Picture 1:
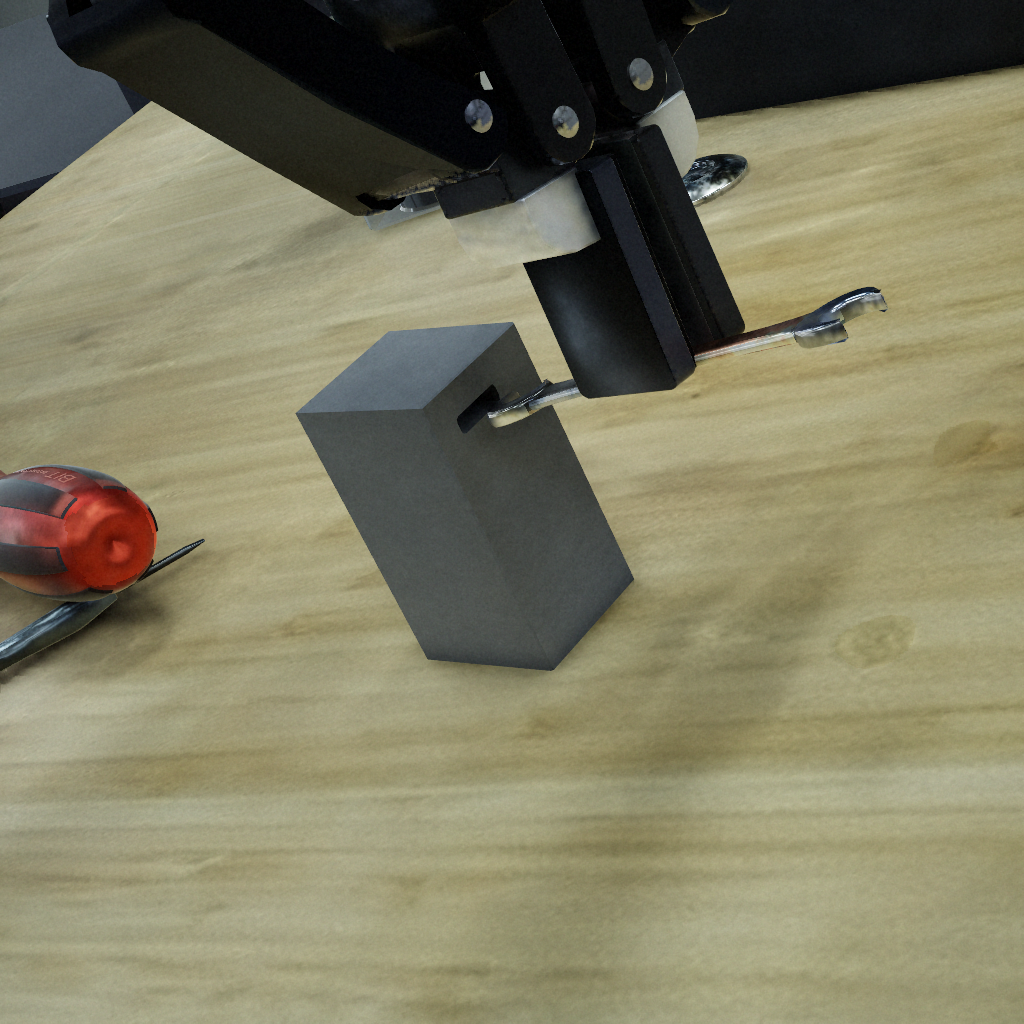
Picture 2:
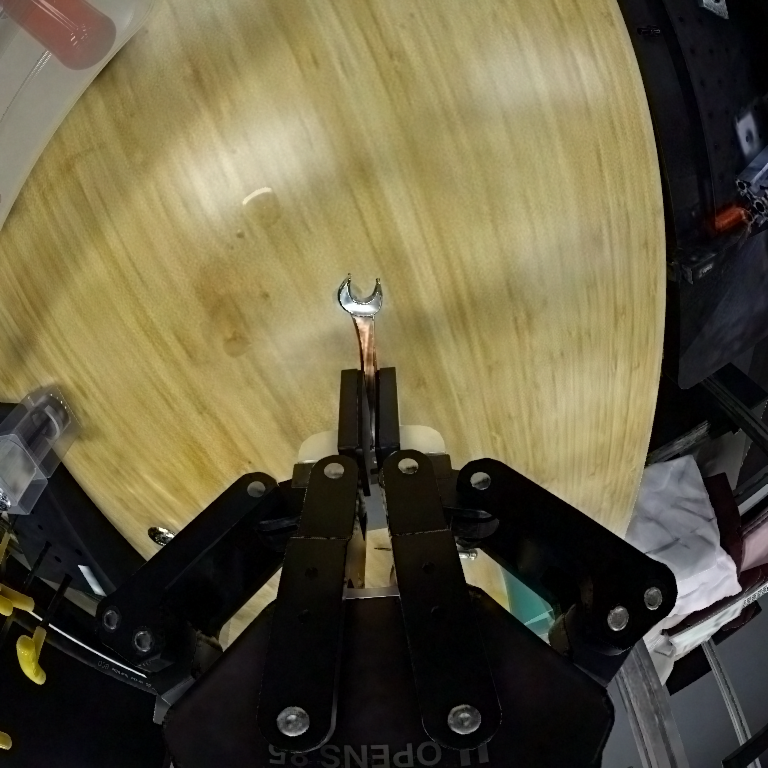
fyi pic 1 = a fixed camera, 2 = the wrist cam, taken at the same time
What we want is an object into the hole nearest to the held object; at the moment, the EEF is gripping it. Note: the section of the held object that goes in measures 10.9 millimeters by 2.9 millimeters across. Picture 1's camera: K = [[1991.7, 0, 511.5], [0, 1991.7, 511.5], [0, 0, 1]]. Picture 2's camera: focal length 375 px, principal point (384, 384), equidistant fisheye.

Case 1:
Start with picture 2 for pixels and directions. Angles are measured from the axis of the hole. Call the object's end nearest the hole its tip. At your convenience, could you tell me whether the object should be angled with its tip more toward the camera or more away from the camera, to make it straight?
Toward
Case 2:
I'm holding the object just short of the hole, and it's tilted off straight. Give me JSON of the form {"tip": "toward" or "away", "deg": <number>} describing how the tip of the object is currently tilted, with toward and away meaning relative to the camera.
{"tip": "away", "deg": 11}
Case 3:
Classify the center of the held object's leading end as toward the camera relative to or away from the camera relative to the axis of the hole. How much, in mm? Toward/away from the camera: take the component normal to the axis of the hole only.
0.1 mm away
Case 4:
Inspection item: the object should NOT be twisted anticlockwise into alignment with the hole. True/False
False
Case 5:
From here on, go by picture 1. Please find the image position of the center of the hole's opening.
(478, 409)
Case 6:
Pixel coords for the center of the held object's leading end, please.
(498, 409)
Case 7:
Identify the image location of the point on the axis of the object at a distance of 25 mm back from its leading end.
(589, 384)
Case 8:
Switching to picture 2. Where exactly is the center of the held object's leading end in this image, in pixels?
(381, 461)
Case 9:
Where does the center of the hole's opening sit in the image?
(383, 469)
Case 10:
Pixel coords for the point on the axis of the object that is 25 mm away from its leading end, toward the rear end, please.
(376, 425)
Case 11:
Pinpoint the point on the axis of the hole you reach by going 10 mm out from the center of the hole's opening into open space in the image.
(379, 453)
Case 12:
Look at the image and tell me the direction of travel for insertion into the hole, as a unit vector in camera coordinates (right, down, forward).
[0.13, 0.83, 0.55]
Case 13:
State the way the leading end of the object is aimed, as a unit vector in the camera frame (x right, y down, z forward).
[0.07, 0.71, 0.70]
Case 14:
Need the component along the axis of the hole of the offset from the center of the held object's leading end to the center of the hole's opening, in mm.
5.0
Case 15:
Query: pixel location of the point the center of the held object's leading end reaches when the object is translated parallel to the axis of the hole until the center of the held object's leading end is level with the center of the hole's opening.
(383, 469)
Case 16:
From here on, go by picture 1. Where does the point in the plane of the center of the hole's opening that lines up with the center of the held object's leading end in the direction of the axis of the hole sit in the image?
(478, 409)
